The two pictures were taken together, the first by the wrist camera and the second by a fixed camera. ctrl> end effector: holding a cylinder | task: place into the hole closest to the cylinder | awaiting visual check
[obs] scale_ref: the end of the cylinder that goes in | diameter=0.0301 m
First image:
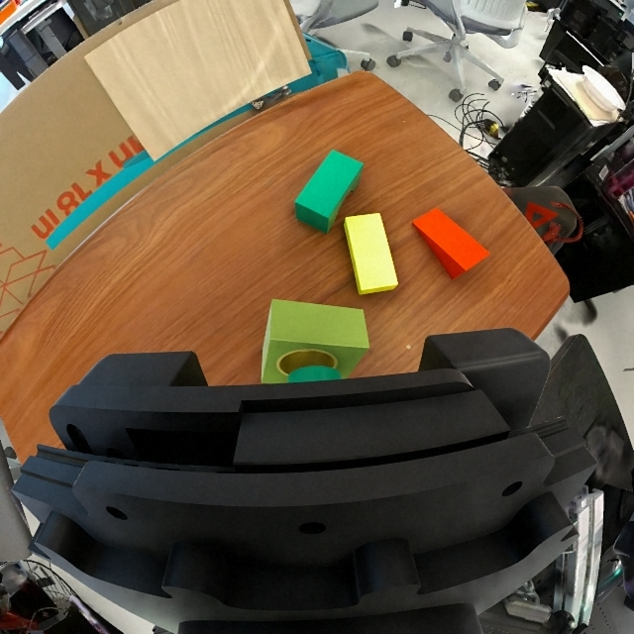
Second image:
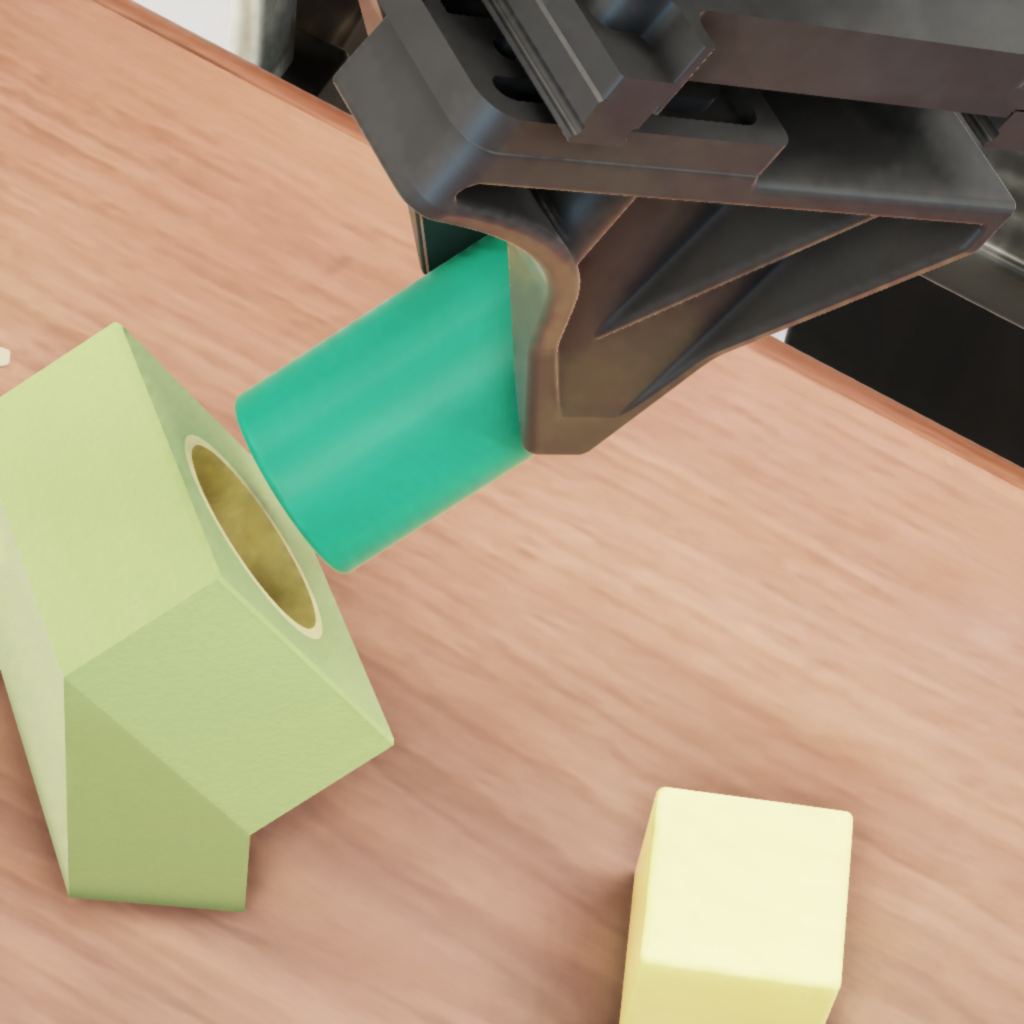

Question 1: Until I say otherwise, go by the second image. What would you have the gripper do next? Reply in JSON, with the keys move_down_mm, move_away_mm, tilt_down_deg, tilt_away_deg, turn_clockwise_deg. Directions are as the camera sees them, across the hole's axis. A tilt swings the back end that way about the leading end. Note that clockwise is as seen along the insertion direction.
{"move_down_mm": 3.2, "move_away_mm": -2.0, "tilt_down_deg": -1, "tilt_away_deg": -1, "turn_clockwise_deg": 0}
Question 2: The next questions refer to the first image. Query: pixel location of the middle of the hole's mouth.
[306, 365]
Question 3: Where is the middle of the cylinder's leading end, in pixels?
[314, 377]
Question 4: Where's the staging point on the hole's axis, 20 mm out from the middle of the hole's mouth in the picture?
[308, 398]
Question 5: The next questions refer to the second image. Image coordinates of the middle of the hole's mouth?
[254, 536]
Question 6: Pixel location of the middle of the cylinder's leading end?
[289, 487]
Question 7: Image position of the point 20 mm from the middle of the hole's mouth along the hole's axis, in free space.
[371, 461]
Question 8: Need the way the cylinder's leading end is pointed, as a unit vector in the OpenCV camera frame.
[-0.85, 0.52, 0.12]
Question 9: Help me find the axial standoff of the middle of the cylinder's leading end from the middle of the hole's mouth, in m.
0.0077
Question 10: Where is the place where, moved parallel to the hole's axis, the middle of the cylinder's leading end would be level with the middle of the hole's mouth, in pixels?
[244, 515]
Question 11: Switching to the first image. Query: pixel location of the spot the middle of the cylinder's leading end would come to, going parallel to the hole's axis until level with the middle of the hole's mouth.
[313, 364]
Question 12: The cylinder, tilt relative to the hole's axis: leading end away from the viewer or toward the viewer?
Toward
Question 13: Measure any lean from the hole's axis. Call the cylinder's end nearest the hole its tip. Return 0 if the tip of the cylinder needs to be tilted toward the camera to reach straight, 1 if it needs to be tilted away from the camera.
1
